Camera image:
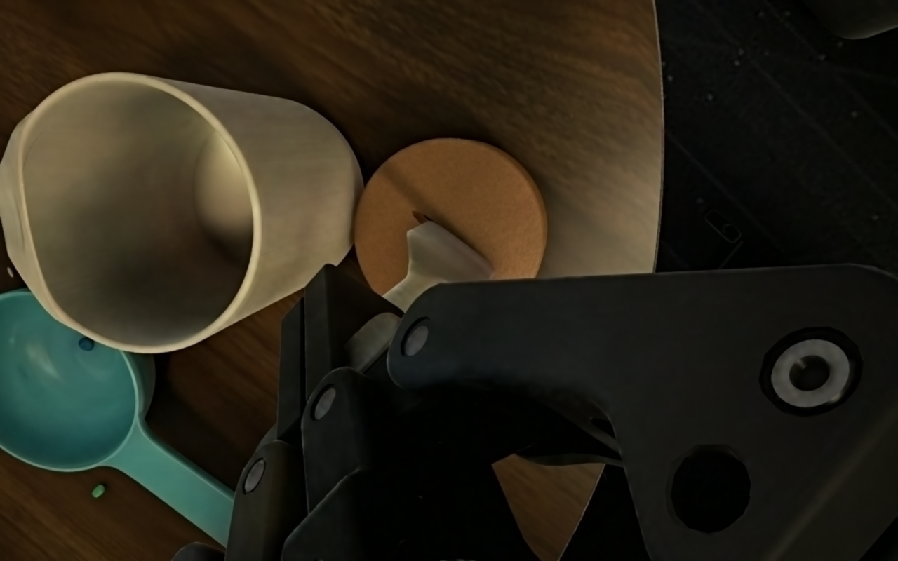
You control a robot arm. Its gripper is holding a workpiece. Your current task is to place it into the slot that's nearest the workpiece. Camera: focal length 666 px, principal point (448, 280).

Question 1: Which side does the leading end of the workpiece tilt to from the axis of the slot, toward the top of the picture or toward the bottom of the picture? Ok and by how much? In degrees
1 degree up
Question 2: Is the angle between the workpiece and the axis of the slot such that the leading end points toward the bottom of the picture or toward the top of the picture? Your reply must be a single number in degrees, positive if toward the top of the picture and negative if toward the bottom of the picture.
1
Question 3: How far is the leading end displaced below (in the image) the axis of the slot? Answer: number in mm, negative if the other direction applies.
3
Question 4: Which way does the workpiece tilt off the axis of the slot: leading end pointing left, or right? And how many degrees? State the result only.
1 degree right
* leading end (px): (462, 246)
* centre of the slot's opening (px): (446, 237)
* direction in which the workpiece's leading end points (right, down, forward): [0.19, -0.21, 0.96]
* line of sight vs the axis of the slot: 13 degrees
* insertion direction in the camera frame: [0.18, -0.19, 0.96]
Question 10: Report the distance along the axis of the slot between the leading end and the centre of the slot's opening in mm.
Can't tell exactly when looking along the axis: roughly 0 to 10 mm. A side view would settle it.
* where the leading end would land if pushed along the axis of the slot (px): (463, 245)
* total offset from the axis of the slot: 7 mm
